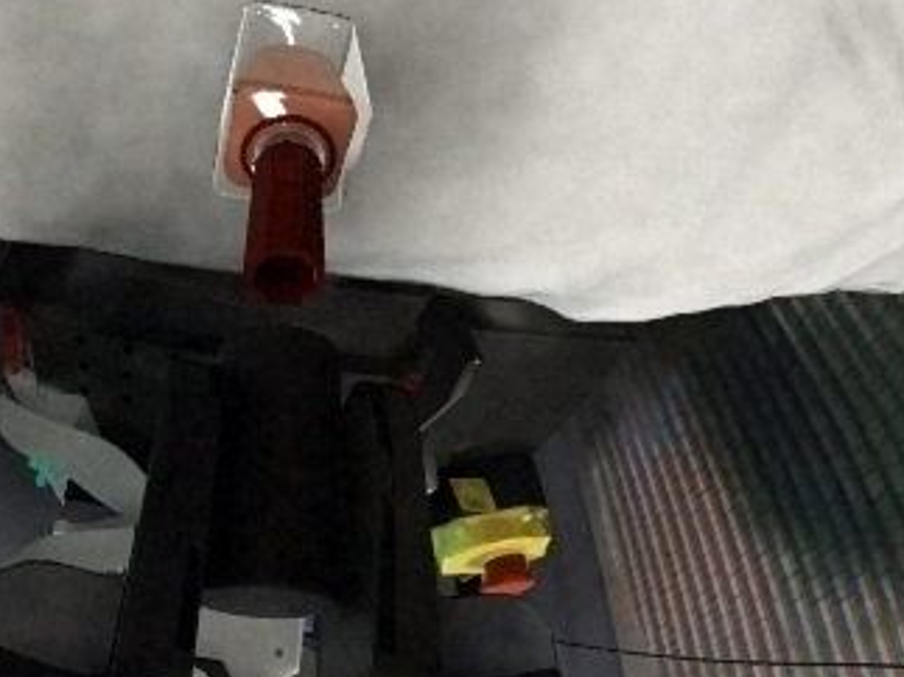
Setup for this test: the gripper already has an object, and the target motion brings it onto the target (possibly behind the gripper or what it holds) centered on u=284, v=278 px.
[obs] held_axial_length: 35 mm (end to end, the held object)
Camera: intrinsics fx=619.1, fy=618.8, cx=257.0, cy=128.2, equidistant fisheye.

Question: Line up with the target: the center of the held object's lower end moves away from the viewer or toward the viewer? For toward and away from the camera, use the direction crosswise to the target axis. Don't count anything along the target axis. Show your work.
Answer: Leading end at [280, 360], target at [284, 278]
Gap along the axis ≈ 11.9 mm
Pushed straight on, it lands at [282, 298]
Its miss has a component of 20.0 px away from the viewer
Scale that way ≈ 4.54 px/mm
Offset = 20.0 / 4.54 = 4.4 mm
Answer: Toward
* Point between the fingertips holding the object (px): [275, 426]
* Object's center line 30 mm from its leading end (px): [266, 567]
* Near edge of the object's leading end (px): [281, 323]
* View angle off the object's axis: 54°
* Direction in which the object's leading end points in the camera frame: [0.07, -0.54, 0.84]
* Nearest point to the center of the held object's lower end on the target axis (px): [281, 341]
